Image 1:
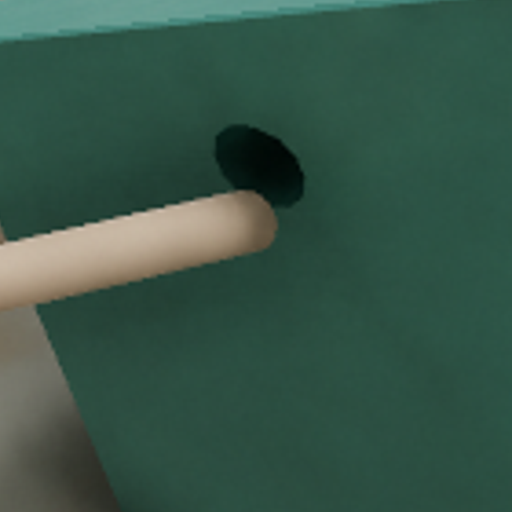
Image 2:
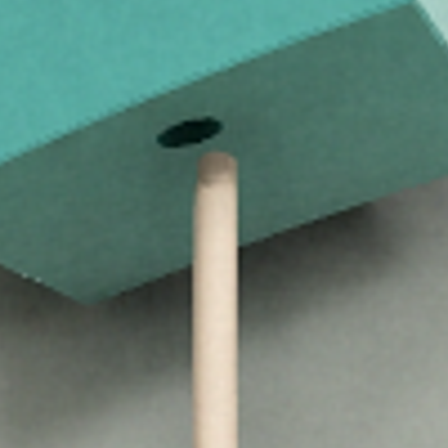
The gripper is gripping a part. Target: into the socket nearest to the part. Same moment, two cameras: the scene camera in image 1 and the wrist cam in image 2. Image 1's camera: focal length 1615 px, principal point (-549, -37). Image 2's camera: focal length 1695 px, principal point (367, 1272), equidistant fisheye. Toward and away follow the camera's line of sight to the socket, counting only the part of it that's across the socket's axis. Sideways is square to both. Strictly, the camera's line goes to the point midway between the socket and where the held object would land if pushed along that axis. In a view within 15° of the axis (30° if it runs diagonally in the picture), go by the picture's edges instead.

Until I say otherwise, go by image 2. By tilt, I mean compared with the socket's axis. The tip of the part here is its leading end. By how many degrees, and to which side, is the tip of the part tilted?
12° to the right

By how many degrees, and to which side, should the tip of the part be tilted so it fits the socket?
12° to the left

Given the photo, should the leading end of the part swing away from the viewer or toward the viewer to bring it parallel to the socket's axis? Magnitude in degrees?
toward, 12 degrees

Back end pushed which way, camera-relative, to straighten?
Away from the camera.

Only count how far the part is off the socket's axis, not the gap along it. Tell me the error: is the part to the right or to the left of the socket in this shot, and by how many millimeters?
To the right, 2 millimeters

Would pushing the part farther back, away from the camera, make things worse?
Yes

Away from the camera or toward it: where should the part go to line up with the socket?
Toward it
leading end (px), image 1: (258, 218)
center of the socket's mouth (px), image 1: (258, 166)
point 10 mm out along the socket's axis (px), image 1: (165, 231)
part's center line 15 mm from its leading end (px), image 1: (74, 263)
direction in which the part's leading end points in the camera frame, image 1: [0.95, -0.16, 0.27]
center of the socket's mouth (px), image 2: (189, 133)
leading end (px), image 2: (215, 159)
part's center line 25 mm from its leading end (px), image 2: (220, 360)
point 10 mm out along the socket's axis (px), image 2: (213, 214)
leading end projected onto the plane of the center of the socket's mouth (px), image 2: (208, 136)
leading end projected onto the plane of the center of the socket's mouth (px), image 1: (285, 198)
